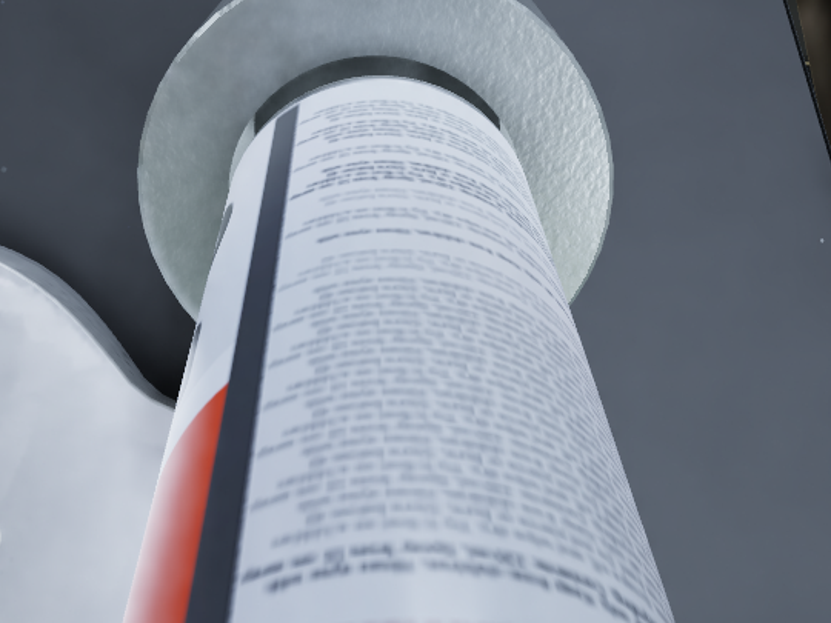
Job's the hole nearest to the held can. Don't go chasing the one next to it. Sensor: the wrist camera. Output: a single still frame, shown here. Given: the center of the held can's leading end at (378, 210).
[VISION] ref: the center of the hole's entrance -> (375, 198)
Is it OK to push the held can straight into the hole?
Not yet. Tilt the held can's back end 6° to the near side, pivoting on its leading end. Shift the held can 0.6 mm left and 0.5 mm to the far side. Then slide it straight in.
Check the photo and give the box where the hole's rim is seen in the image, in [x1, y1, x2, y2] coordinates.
[229, 56, 522, 326]
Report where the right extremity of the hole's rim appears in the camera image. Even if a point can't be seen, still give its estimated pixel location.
(522, 201)
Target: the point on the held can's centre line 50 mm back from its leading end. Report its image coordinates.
(385, 397)
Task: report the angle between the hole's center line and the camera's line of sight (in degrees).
23°
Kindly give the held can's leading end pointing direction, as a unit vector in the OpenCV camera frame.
[-0.02, -0.47, 0.88]
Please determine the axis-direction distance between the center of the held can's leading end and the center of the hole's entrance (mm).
6.5 mm
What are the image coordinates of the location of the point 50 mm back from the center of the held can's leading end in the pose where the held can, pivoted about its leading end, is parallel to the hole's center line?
(376, 362)
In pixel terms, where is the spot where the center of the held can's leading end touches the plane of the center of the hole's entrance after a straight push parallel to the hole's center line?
(379, 196)
